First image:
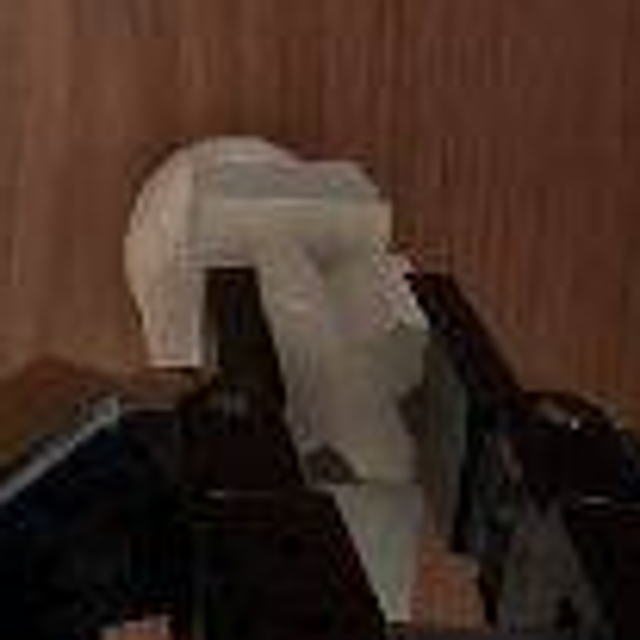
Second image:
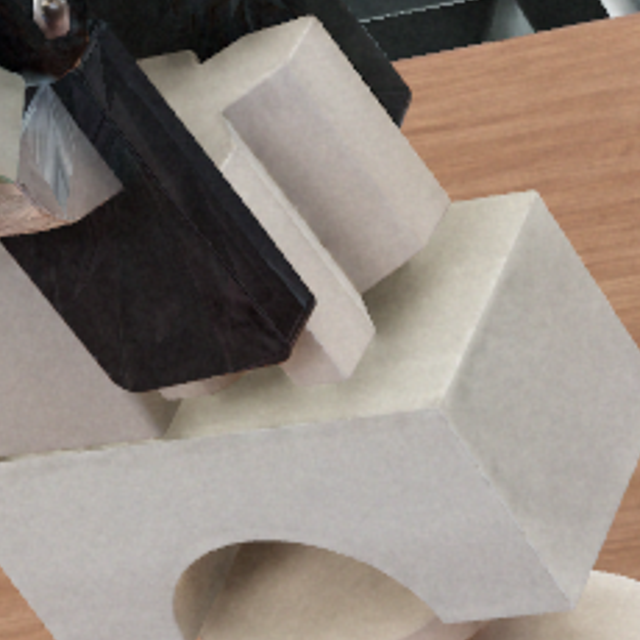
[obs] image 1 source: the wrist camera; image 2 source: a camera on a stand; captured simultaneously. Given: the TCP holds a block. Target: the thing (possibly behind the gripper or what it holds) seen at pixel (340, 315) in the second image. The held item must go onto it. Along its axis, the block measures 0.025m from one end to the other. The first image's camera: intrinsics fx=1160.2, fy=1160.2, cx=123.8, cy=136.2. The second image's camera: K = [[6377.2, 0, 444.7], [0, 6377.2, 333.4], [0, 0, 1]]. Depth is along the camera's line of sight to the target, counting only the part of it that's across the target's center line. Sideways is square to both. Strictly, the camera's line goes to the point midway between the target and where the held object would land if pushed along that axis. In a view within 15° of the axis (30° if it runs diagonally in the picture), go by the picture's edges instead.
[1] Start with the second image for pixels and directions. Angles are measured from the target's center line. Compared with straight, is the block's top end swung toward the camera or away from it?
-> The top end is swung away from the camera.

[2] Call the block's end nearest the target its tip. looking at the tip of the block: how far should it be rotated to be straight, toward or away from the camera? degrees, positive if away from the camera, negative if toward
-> +3°

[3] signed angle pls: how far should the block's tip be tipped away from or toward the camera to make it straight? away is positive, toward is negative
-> +3°

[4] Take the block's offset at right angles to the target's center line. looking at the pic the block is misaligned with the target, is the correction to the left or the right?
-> to the right

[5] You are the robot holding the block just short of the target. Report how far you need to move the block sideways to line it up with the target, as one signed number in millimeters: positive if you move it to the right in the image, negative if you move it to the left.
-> +1.7 mm

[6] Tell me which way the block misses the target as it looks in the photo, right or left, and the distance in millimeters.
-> Left, 1.7 millimeters

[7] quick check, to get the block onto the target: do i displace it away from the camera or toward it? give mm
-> away from the camera, 2.4 mm

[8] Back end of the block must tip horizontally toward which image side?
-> Right

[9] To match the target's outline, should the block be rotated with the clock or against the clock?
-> against

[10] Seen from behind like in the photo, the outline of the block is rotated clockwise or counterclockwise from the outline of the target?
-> clockwise
